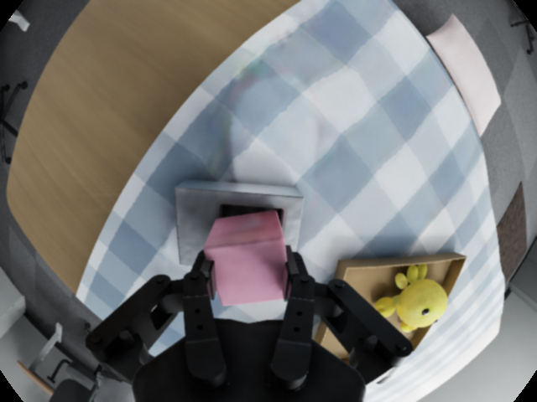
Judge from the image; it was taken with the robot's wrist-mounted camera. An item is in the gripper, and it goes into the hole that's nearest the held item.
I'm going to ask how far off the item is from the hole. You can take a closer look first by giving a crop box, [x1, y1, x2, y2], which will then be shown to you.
[190, 190, 310, 310]
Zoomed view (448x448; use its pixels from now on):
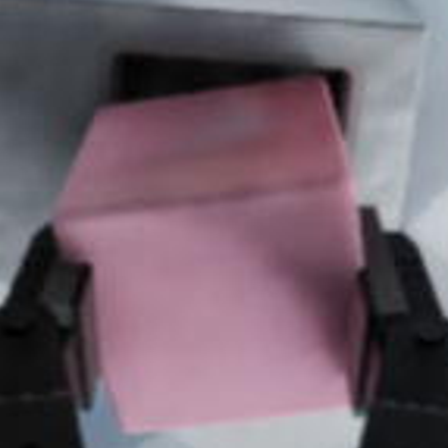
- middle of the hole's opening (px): (224, 170)
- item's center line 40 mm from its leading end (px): (224, 293)
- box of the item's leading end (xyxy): [96, 71, 349, 294]
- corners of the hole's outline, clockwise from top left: (111, 50), (353, 69), (327, 274), (110, 258)
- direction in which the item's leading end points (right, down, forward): [-0.06, -0.28, 0.96]
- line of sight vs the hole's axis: 25.9°
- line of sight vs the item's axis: 27.1°
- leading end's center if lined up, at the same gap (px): (224, 171)
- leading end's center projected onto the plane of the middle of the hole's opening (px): (227, 189)
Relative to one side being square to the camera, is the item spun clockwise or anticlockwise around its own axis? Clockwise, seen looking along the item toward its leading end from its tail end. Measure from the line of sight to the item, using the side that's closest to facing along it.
anticlockwise
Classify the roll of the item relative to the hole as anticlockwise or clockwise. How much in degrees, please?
anticlockwise, 13.2°
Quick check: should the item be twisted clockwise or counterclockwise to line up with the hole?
clockwise
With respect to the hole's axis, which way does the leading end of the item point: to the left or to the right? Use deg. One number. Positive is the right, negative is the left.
-1.3
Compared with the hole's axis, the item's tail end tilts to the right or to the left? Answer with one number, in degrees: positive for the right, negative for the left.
1.3
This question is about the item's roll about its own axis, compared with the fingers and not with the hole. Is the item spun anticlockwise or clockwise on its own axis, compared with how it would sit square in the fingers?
anticlockwise
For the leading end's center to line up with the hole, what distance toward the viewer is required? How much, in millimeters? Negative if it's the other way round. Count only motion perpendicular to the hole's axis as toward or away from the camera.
4.7
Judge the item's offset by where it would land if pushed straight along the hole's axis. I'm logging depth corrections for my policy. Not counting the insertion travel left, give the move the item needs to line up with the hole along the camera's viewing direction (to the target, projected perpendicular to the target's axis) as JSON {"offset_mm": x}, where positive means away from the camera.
{"offset_mm": -4.7}
